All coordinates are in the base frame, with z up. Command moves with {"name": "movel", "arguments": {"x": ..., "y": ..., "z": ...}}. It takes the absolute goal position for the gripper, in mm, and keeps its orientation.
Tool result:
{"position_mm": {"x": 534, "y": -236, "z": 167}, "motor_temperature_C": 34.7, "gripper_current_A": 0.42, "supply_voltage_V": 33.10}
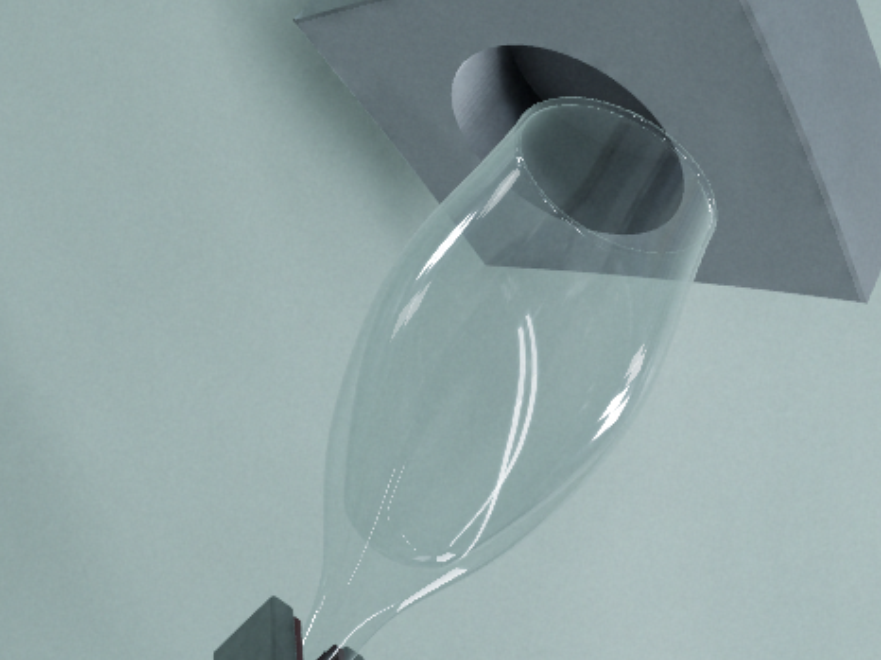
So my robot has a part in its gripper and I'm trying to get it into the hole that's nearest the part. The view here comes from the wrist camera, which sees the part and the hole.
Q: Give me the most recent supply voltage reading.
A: 33.10 V
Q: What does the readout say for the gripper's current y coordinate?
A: -236
